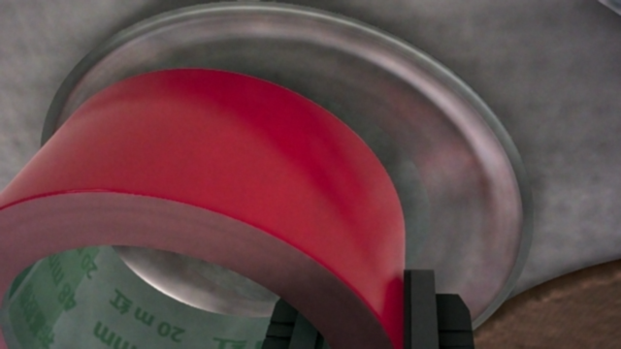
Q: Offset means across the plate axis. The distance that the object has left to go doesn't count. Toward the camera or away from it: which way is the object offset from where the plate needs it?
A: Toward
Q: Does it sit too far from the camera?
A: No.
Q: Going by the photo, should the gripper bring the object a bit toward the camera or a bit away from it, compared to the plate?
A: A bit away from the camera, 1 mm.
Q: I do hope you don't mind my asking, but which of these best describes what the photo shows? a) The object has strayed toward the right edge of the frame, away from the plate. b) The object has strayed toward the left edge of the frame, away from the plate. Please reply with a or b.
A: b
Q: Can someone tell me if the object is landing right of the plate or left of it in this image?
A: It's landing left of it.
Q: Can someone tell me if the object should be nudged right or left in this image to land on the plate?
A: It should be nudged right.
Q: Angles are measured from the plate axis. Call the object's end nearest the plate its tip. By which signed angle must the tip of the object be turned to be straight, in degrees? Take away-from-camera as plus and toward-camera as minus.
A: -2.0°
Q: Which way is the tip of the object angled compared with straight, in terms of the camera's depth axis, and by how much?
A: Away from the camera, 2.0°
